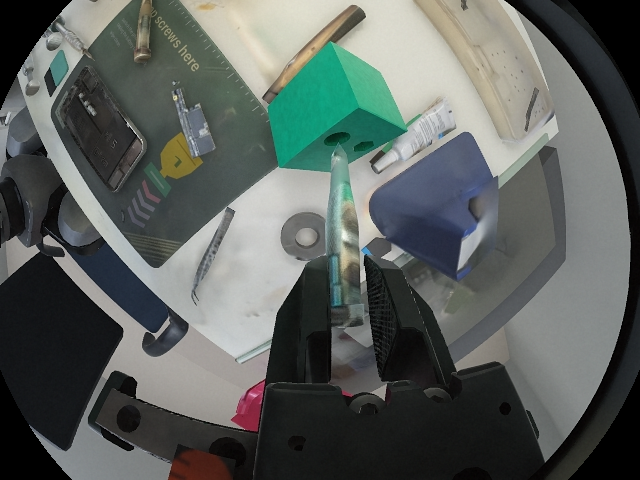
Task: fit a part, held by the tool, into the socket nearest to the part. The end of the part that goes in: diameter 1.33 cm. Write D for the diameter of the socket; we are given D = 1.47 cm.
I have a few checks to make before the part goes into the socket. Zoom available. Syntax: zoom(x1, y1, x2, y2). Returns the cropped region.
zoom(270, 80, 410, 220)
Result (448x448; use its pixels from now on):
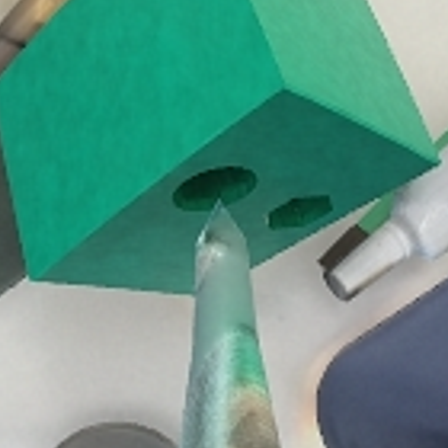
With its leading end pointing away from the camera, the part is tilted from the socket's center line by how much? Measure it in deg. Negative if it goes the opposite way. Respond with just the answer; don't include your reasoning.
10
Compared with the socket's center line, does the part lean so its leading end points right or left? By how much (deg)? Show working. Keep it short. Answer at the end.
Leading end at (219, 199)
30 mm back along its center line: (226, 364)
If it were straight, that would be at (269, 368)
The difference has a component of 38.8 px left
At about 6.63 px/mm, that's 38.8 / 6.63 = 5.9 mm
Its tail end leans asin(5.9 / 30) = 11° that way, so its leading end points right
Answer: right, 11°
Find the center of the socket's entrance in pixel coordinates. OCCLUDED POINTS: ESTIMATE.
(215, 190)
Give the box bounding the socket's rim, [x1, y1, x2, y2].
[172, 166, 257, 211]
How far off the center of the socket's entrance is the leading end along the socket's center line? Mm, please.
2.9 mm
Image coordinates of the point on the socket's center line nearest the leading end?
(219, 204)
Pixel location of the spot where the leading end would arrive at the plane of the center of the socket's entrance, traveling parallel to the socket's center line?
(214, 184)
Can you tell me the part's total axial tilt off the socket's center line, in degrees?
15°
